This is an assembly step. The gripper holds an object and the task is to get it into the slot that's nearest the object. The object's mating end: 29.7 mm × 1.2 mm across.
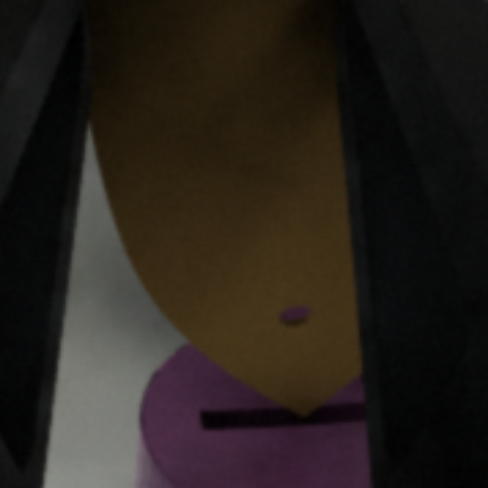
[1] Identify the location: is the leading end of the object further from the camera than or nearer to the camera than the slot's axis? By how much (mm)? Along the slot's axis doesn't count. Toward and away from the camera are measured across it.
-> 2.9 mm nearer
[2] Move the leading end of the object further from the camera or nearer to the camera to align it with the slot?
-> Further
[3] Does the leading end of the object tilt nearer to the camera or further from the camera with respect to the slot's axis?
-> Further
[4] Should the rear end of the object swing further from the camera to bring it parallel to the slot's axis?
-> Yes
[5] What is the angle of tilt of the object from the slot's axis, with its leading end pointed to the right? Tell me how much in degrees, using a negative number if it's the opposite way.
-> 2
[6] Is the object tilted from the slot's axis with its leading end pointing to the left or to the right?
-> Right
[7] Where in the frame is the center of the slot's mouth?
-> [303, 416]
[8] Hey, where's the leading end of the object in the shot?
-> [303, 414]
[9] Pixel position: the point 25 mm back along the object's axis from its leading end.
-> [314, 331]
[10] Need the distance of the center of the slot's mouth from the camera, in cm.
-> 18.9 cm
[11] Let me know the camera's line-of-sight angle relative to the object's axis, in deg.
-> 31
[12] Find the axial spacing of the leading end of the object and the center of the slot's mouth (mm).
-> 3.5
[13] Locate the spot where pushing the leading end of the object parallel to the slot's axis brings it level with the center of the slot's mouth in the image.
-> [300, 427]
